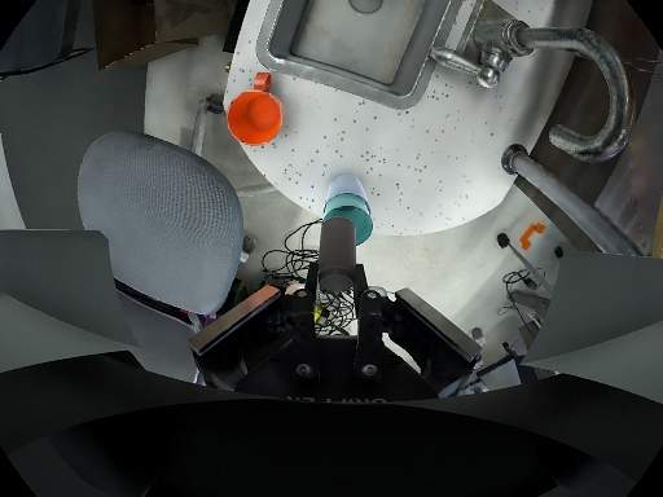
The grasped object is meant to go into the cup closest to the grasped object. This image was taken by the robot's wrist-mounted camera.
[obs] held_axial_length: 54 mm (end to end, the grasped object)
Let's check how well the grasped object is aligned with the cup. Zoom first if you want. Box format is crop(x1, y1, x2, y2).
crop(220, 100, 440, 320)
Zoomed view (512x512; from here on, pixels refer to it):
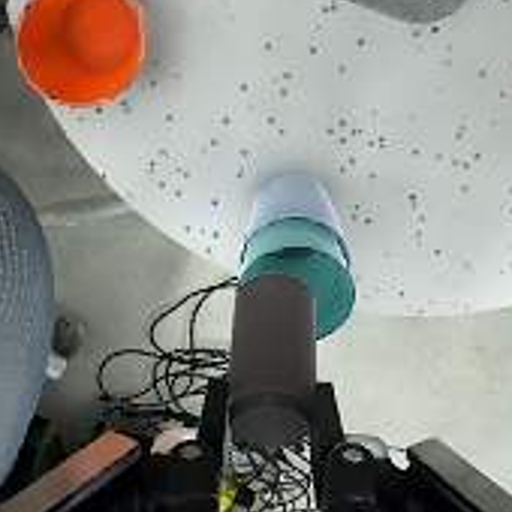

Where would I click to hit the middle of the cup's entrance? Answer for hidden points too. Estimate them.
(295, 298)

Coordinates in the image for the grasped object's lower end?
(275, 295)

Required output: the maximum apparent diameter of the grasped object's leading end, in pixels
72

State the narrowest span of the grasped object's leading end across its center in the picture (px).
49

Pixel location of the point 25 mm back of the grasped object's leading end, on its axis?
(273, 351)

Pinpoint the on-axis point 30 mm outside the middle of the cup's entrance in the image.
(298, 344)

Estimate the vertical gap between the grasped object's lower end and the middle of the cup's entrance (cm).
2.71

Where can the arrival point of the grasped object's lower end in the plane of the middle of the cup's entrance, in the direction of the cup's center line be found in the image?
(275, 256)

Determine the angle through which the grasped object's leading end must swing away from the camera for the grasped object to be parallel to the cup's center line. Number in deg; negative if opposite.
13

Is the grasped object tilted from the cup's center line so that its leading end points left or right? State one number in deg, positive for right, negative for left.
2

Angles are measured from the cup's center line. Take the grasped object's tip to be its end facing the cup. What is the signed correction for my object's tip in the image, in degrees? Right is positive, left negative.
-2°

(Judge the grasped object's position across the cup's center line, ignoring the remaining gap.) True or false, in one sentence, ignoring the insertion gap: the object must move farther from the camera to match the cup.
True, it must move farther from the camera.

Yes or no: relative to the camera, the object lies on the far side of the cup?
No
